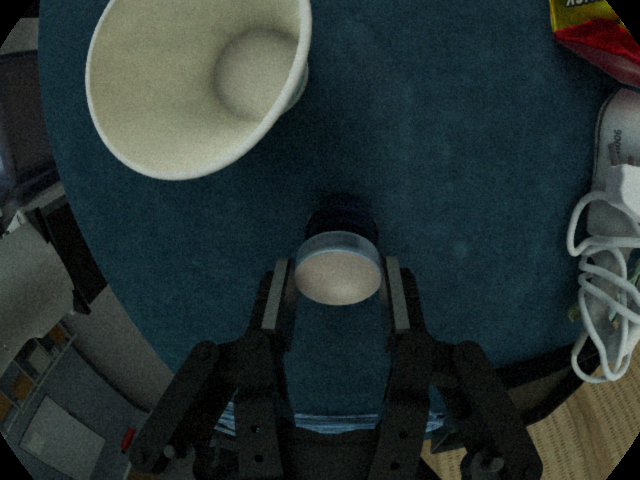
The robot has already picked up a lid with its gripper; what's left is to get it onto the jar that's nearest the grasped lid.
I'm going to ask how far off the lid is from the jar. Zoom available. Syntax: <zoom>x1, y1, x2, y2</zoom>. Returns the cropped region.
<zoom>260, 200, 400, 340</zoom>
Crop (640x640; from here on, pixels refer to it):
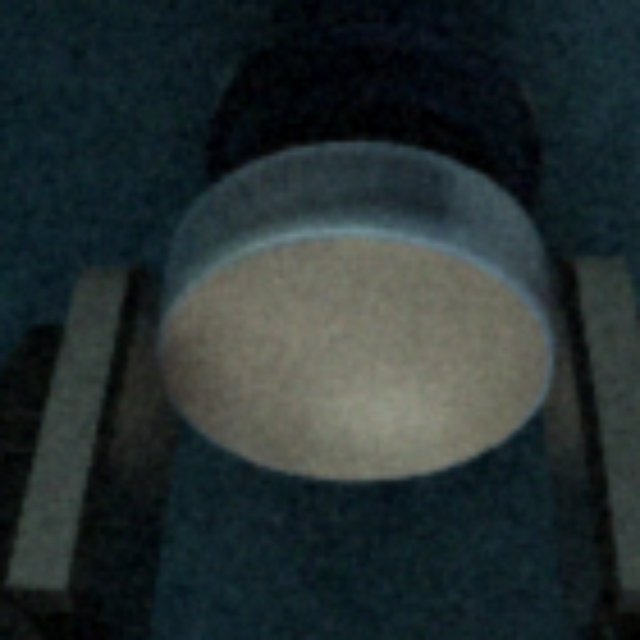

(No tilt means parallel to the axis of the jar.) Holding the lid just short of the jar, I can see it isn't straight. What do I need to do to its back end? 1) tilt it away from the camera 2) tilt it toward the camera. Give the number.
2

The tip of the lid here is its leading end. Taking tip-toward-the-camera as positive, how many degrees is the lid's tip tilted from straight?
12 degrees

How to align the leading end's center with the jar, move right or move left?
Right

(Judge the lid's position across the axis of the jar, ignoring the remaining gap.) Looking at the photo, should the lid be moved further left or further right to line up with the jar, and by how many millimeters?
Further right, 1.6 mm

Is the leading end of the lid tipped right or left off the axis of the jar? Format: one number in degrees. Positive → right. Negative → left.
-1

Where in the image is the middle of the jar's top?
(372, 226)

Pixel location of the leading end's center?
(356, 284)

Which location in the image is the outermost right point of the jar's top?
(530, 230)

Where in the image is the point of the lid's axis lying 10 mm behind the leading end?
(355, 358)

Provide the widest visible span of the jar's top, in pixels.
315 px

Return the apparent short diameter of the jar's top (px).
266 px

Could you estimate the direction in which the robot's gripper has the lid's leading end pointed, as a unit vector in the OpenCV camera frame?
[0.06, -0.68, 0.73]

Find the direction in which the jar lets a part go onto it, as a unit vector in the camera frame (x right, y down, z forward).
[0.08, -0.50, 0.86]

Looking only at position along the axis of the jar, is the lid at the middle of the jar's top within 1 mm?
No

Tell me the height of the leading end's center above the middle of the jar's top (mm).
11.4 mm

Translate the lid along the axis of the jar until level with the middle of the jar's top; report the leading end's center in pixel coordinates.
(358, 226)

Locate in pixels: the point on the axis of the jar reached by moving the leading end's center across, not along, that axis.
(371, 284)

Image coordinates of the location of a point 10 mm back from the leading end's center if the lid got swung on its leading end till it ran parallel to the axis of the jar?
(354, 342)
